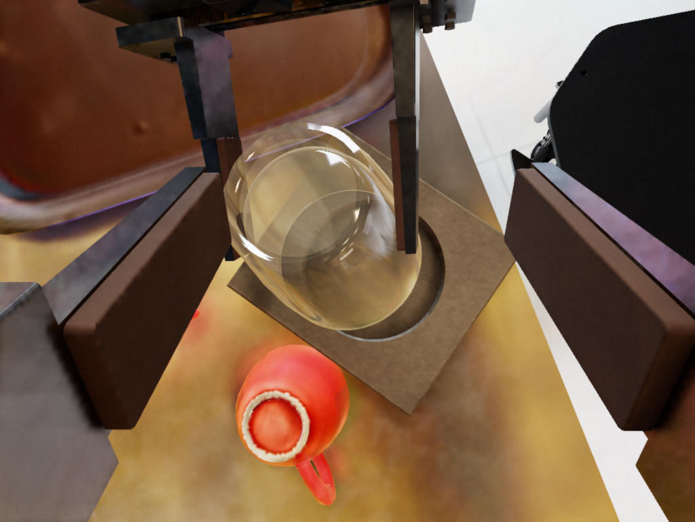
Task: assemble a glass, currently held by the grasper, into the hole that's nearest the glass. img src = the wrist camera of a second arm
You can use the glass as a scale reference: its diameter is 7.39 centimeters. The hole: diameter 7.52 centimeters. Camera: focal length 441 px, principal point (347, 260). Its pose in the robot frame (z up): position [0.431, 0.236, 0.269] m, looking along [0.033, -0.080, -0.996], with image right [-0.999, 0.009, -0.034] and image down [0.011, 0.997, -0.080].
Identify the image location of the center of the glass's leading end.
(347, 256)
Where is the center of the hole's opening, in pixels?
(373, 269)
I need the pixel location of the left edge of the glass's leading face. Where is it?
(277, 260)
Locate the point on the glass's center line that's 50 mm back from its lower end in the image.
(319, 223)
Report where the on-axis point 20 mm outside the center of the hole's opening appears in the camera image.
(374, 267)
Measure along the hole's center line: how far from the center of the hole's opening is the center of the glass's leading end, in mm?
Hard to tell when looking along the axis: about 9 to 33 mm. A side view would settle it.
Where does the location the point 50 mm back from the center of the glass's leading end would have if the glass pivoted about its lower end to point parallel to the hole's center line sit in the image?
(342, 244)
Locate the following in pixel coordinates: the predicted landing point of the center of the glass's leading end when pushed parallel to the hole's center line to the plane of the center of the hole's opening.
(348, 258)
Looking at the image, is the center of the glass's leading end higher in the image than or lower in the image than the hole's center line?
higher
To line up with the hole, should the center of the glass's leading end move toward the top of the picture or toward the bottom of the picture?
down
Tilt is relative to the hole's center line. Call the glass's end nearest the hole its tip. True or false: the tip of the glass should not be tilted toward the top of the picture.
False
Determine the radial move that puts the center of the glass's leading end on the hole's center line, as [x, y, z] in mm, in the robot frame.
[-13.4, 6.1, 0.0]
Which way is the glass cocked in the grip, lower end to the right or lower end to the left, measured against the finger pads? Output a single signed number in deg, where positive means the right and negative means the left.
0
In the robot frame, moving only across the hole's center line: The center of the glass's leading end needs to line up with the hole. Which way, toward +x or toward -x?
-x
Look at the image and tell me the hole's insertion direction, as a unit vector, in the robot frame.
[0.00, 0.00, -1.00]
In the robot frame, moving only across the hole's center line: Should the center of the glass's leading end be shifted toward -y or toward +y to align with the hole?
+y
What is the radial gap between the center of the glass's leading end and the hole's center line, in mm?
14.7 mm
